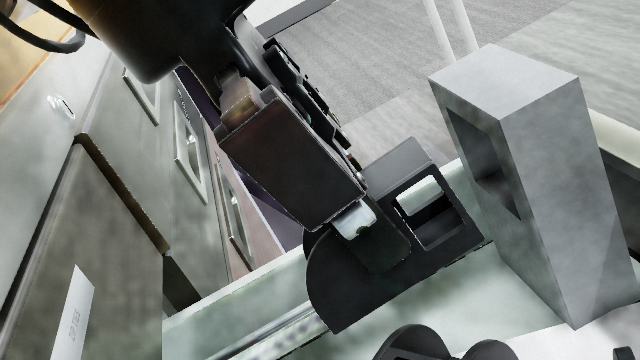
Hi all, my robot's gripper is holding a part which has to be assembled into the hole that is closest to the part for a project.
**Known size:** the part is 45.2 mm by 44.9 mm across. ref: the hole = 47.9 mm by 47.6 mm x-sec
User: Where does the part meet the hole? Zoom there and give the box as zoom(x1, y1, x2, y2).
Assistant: zoom(250, 0, 610, 360)
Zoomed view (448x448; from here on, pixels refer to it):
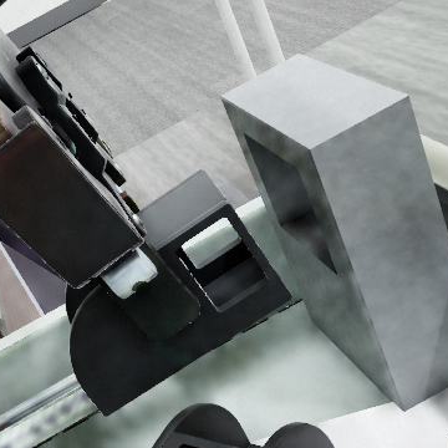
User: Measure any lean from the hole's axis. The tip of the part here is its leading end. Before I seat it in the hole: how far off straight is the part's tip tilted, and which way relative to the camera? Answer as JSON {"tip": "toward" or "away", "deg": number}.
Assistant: {"tip": "toward", "deg": 10.0}
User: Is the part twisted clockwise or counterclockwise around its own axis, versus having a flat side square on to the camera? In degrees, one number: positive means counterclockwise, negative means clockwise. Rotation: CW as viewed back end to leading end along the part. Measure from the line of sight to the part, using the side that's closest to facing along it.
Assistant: -24.9
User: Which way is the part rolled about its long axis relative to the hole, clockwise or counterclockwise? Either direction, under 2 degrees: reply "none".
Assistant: Counterclockwise
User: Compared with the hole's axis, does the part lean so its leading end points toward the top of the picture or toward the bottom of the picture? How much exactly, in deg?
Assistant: 4.7 degrees up
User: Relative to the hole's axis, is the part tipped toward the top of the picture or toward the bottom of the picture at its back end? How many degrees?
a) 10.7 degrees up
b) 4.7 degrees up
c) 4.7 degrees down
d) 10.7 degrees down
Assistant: c
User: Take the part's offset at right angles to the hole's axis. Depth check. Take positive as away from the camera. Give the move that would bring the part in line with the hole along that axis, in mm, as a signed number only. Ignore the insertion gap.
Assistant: +6
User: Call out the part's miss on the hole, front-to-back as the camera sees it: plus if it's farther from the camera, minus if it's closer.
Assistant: -6 mm
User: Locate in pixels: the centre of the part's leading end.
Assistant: x=246, y=229
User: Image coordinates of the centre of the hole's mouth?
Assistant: x=288, y=201
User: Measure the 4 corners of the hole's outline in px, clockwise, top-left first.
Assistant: x=242, y=131, x=298, y=168, x=338, y=275, x=280, y=227
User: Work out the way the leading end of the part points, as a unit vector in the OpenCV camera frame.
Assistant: [0.82, -0.56, -0.15]
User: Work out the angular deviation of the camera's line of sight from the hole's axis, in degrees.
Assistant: 75.6
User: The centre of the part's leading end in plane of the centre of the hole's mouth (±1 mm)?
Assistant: No
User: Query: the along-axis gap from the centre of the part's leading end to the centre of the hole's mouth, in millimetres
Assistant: 21
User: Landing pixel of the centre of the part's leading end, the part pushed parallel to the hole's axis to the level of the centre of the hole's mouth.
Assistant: x=294, y=203
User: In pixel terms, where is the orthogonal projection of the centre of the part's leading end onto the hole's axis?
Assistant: x=241, y=226
